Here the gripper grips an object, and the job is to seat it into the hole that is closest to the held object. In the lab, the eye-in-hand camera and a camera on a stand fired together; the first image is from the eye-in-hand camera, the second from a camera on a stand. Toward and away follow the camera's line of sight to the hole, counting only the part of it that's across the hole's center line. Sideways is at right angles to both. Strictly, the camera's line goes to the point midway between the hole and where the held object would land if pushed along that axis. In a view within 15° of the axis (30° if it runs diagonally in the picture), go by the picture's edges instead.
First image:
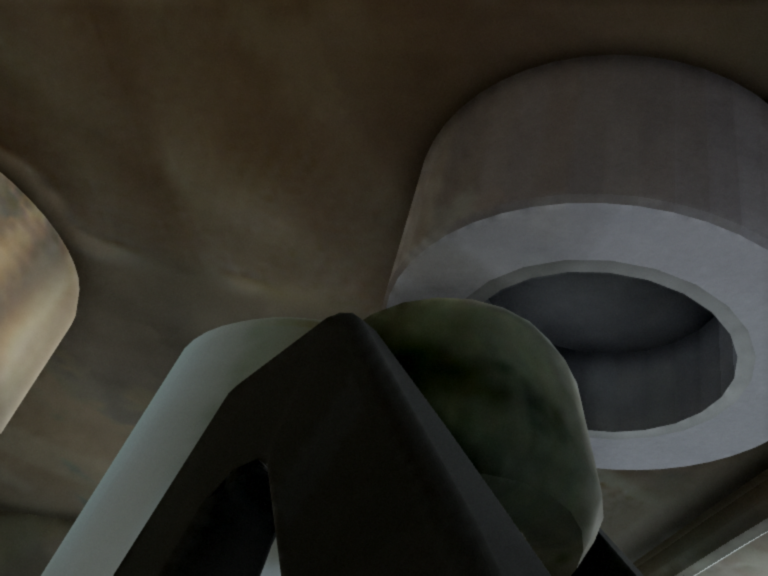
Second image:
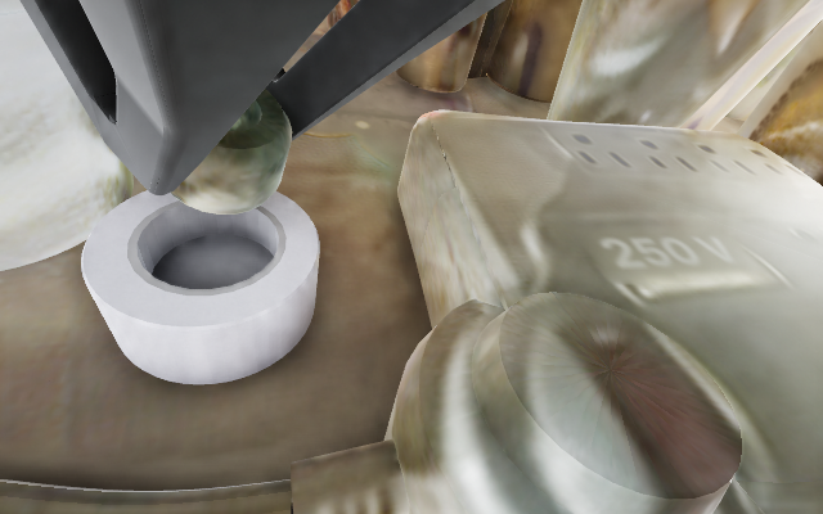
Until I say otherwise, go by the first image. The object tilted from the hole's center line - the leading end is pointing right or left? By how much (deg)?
12.4° left

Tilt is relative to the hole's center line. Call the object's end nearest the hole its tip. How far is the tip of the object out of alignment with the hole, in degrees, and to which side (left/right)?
12.4 degrees, left
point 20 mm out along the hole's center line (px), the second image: (196, 151)
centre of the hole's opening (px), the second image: (212, 239)
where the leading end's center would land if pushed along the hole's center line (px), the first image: (453, 331)
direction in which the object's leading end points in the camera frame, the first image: [0.01, -0.64, 0.77]

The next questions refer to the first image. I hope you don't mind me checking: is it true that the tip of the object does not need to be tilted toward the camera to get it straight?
No

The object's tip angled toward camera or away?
away
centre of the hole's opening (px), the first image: (593, 360)
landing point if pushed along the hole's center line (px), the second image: (223, 197)
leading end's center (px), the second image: (219, 171)
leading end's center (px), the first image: (440, 388)

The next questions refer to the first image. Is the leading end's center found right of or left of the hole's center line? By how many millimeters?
13 mm left

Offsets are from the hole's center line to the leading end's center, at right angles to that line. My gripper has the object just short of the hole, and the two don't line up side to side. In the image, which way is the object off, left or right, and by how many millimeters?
Left, 13 mm
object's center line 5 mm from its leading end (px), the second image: (221, 154)

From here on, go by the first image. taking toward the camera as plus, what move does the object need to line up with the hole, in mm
-1 mm
